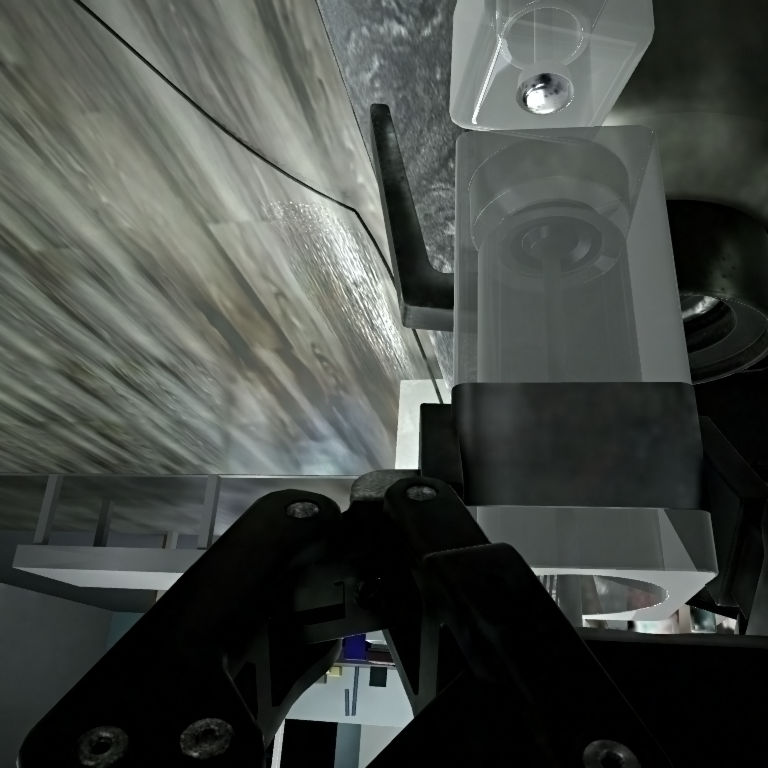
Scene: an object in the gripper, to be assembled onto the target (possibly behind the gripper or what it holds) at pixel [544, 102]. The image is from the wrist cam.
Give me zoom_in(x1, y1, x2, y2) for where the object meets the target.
zoom_in(340, 0, 680, 340)
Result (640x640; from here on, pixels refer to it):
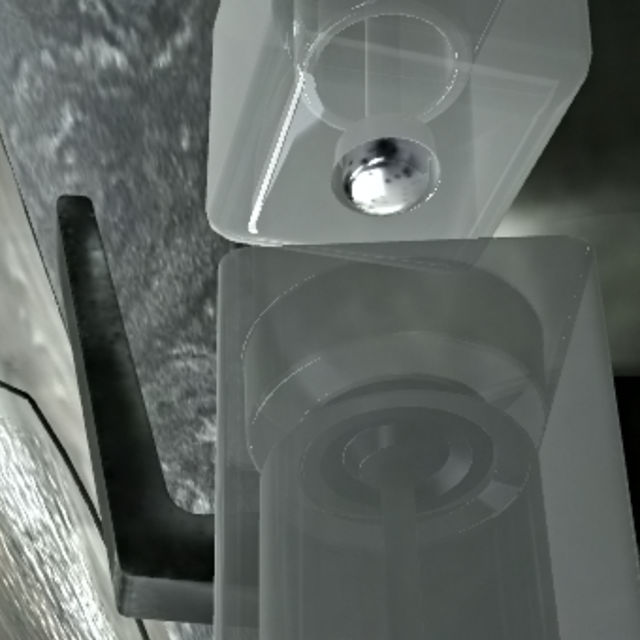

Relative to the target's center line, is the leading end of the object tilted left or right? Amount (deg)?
left, 2 degrees

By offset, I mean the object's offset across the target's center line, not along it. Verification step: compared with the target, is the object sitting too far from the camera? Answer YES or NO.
NO

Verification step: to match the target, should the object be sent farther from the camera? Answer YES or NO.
YES

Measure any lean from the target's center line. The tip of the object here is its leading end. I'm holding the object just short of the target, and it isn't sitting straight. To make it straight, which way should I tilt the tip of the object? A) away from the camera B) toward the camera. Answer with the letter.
B

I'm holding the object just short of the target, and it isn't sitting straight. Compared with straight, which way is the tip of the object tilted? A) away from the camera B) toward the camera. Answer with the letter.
A

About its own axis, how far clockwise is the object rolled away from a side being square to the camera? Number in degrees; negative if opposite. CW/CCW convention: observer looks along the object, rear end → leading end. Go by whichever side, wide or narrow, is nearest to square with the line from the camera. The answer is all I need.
7

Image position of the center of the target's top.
[385, 193]

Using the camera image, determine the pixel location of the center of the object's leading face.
[390, 362]

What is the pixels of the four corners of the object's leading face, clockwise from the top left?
[217, 244], [599, 229], [535, 461], [224, 468]

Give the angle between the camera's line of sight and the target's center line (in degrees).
48 degrees

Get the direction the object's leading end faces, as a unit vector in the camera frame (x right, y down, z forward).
[0.05, -0.89, 0.45]

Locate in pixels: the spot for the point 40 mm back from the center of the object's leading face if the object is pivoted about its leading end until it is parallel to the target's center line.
[394, 618]

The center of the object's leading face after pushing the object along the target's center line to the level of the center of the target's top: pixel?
[387, 171]
